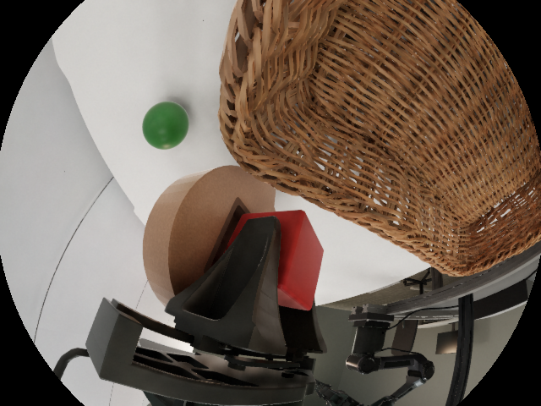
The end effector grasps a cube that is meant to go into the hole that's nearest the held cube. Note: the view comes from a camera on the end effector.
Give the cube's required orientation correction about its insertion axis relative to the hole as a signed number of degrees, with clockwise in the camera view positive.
-4°

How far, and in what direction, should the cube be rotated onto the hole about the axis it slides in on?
4 degrees counterclockwise

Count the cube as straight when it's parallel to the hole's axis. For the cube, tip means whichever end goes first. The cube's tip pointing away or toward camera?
away

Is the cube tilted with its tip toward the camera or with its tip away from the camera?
It's tilted 5° with its tip away from the camera.

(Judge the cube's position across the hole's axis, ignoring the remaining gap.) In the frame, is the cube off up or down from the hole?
down

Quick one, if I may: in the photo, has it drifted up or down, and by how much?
Down, 4.9 mm

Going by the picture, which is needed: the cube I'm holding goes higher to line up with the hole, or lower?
higher
